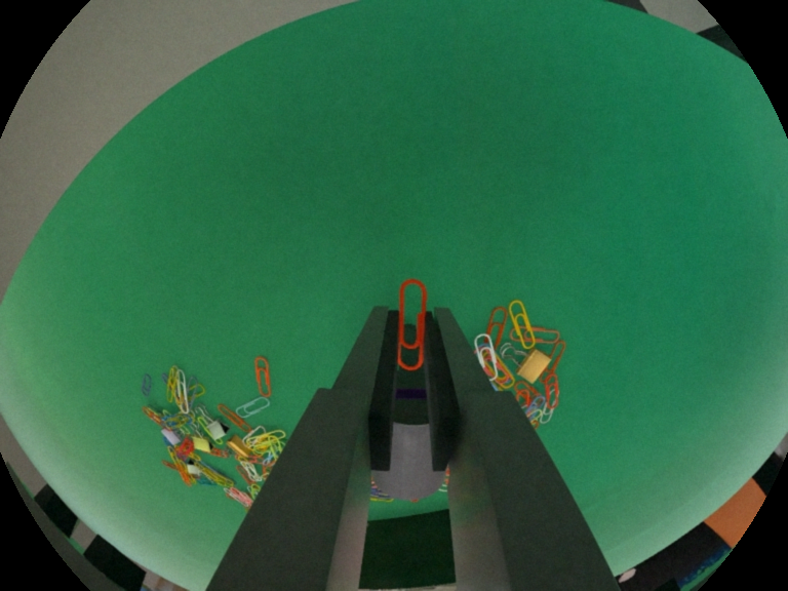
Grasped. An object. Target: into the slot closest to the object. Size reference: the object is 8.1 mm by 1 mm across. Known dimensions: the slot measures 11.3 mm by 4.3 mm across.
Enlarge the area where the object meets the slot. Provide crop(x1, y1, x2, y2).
crop(340, 250, 520, 430)
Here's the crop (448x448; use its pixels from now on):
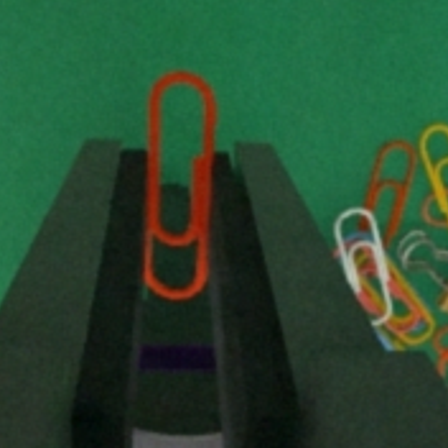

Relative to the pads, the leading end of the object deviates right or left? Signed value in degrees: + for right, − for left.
0

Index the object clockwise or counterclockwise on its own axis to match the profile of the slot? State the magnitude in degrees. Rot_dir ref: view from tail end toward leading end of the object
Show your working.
Across its leading end, its midline runs from [148, 294] to [196, 302]
Matched to the slot, that would run from [147, 298] to [197, 298]
So it's rolled about 16° clockwise
=> 16° counterclockwise

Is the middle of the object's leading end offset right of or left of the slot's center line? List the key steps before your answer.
Leading end at [172, 298], slot at [182, 358]
Gap along the axis ≈ 8.7 mm
Pushed straight in, it lands at [170, 356]
Its miss has a component of 12.7 px left
Scale that way ≈ 8.02 px/mm
Offset = 12.7 / 8.02 = 1.6 mm
=> Left

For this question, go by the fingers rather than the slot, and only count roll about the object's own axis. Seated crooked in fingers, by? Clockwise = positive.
+14°

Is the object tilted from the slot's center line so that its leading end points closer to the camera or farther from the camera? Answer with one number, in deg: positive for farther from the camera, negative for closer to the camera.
0

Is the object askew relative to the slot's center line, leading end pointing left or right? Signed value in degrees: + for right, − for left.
0
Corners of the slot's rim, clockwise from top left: [137, 347], [226, 347], [229, 368], [137, 368]
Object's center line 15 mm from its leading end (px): [176, 182]
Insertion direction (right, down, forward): [-0.01, 0.95, 0.31]
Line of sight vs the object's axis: 58°
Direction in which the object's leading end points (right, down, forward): [0.00, 0.95, 0.31]
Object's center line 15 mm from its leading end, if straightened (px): [176, 183]
